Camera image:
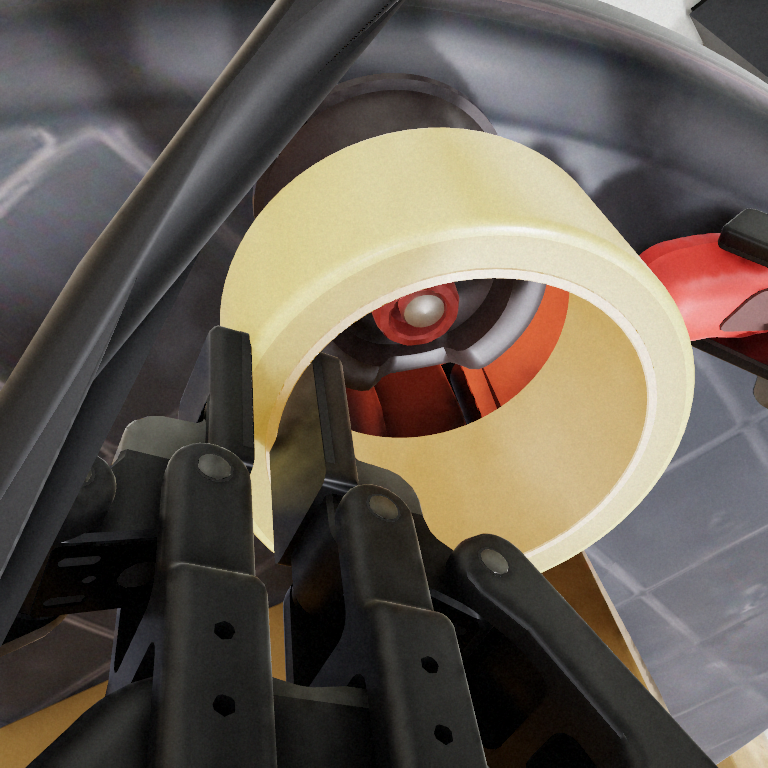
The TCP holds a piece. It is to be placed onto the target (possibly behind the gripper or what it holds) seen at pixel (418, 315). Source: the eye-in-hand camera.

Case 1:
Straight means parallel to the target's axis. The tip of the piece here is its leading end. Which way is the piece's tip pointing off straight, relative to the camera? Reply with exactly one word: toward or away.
away
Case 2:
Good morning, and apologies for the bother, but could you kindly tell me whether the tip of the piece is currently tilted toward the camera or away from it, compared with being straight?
Away
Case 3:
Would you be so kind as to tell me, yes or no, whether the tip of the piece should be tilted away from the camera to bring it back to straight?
No
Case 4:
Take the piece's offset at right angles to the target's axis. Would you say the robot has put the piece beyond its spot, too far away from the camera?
No
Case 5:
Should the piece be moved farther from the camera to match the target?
Yes
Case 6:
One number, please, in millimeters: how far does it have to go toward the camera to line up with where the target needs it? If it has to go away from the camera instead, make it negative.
-10 mm
